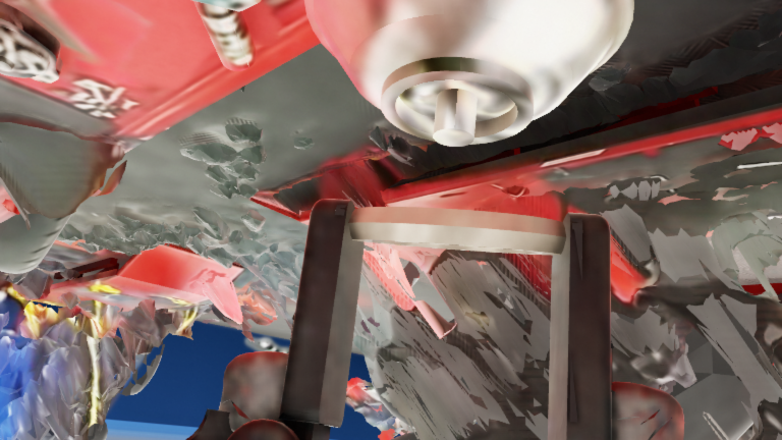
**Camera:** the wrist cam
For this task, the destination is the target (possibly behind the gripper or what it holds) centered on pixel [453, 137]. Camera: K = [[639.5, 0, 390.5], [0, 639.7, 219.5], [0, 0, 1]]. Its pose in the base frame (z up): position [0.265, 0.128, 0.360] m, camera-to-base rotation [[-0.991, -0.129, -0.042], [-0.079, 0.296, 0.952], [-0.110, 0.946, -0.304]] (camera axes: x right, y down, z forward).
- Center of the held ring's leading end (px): [457, 217]
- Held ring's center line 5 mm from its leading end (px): [455, 244]
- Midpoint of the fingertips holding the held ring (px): [457, 217]
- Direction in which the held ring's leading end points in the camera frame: [0.07, -1.00, 0.06]
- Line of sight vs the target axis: 64°
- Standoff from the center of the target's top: 16.4 mm
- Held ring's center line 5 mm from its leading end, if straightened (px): [455, 243]
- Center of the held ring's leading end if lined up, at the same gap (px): [446, 217]
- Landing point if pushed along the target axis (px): [463, 137]

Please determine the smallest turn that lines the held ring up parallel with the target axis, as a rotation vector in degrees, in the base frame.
[14, 3, 0]

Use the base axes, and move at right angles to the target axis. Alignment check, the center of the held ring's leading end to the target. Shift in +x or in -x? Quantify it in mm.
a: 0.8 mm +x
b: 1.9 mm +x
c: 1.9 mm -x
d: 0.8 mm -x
b

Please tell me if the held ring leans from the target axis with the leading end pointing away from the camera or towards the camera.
Towards

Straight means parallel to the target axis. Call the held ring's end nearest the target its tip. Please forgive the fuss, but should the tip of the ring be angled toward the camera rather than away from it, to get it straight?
No

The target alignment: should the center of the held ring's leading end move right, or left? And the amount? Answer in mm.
Left, 2.0 mm

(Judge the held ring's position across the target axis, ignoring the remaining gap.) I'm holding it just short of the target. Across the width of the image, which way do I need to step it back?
To the left.

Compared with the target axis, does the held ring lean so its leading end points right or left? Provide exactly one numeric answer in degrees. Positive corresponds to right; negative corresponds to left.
-1
